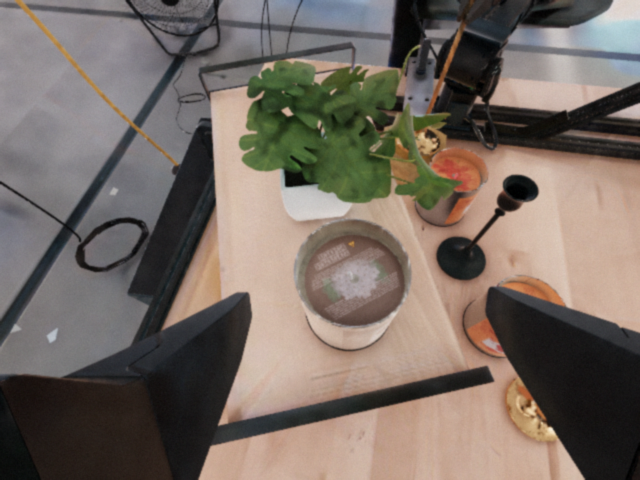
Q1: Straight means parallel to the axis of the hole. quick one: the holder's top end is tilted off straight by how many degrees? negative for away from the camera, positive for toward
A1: -9°
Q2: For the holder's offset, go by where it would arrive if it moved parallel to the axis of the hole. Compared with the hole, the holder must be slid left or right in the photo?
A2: Left
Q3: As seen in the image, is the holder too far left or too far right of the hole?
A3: Too far right
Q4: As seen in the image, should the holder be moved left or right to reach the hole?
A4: Left
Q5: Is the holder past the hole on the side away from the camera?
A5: No
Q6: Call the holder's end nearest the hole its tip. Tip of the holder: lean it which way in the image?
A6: Right
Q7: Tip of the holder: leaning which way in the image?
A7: Left
